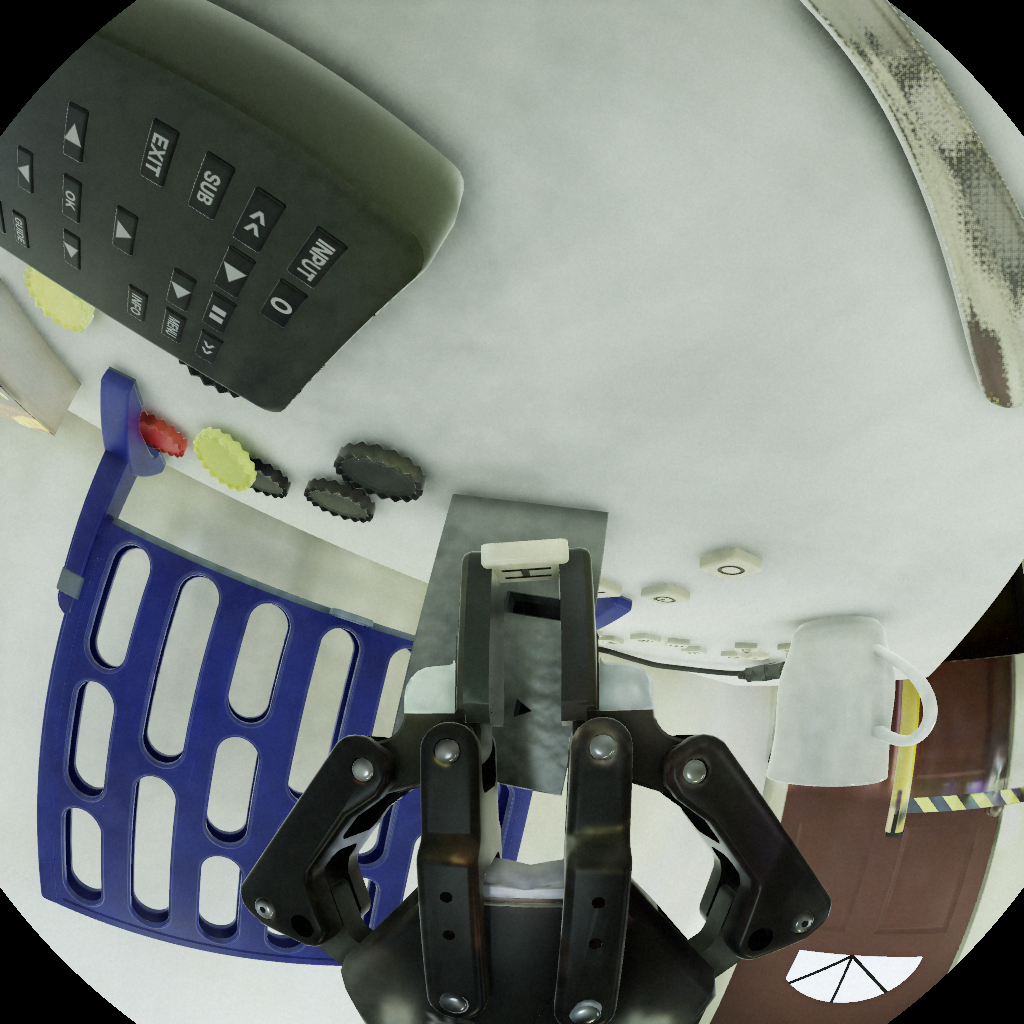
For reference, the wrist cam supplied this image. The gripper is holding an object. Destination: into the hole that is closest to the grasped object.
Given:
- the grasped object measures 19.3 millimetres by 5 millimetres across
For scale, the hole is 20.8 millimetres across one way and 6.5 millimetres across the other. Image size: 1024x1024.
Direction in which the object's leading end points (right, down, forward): [0.10, 0.37, 0.93]
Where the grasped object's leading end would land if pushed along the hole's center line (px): x=538, y=597
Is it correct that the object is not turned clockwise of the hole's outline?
Yes
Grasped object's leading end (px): x=529, y=572
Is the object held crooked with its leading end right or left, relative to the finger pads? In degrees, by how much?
0 degrees
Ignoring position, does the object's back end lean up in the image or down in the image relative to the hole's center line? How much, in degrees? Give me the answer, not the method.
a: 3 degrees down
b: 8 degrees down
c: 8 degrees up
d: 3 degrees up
a
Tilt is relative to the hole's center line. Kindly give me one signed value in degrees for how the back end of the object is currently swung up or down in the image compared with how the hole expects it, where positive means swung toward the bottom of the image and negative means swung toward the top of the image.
+3°
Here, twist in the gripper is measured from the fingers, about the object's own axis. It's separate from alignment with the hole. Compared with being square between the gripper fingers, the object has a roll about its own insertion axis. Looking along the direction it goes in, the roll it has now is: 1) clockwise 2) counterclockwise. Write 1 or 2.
2
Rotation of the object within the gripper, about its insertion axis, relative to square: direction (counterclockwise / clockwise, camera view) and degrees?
counterclockwise, 2°
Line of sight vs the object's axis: 14 degrees
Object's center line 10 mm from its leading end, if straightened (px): x=524, y=560
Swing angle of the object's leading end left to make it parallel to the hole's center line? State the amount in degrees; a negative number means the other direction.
-2
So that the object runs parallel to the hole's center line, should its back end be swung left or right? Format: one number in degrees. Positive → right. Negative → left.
-2
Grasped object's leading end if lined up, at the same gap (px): x=532, y=584
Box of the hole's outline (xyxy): [506, 591, 574, 621]
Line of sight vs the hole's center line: 13 degrees
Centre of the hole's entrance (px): x=540, y=606
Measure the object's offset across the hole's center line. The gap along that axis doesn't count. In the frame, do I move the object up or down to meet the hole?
down
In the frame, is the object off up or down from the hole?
up
